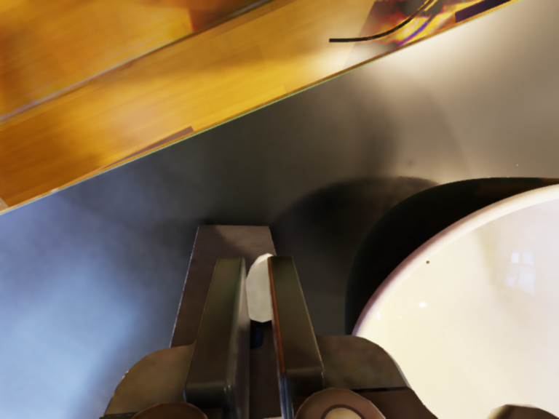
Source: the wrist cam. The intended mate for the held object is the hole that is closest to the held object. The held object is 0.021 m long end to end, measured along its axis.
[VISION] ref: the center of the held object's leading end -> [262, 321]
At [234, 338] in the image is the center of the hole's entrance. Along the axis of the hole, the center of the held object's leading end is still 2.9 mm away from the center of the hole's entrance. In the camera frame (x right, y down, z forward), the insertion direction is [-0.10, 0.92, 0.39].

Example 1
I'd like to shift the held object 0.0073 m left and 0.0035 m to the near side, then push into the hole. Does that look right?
No. Swing the held object's rear end 7° to the near side, pivoting on its leading end. Then make that move, and guide it straight in.
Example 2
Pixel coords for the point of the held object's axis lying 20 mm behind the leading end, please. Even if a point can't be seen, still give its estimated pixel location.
[268, 256]
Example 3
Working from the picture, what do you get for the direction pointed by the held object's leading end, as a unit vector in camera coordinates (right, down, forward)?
[-0.09, 0.96, 0.27]
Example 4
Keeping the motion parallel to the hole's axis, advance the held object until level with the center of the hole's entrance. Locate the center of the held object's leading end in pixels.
[261, 329]
